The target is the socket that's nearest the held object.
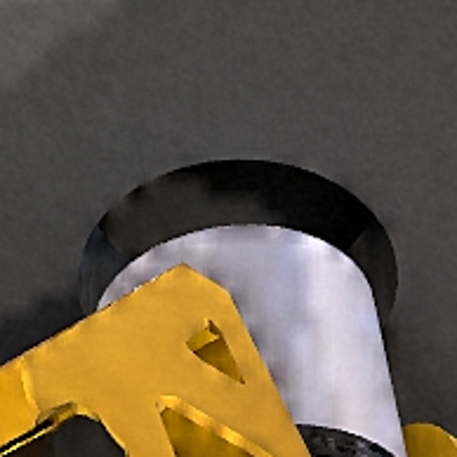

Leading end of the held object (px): (232, 316)
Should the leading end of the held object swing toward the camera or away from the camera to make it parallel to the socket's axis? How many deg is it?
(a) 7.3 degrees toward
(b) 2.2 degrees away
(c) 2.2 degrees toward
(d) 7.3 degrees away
d
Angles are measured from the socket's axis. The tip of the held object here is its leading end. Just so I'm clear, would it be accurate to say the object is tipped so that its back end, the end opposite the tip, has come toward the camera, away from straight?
No
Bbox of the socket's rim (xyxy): [77, 160, 397, 398]
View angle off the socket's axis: 41.9 degrees
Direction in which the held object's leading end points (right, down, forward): [-0.09, -0.71, 0.70]
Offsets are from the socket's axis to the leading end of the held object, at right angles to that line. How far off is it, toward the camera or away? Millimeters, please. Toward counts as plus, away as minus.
+1.7 mm
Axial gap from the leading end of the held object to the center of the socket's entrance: 5.4 mm
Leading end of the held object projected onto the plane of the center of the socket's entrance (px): (231, 270)
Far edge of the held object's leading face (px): (234, 401)
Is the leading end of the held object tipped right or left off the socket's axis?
Left
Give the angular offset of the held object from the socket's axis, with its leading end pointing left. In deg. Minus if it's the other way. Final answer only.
+4.5
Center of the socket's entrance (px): (237, 285)
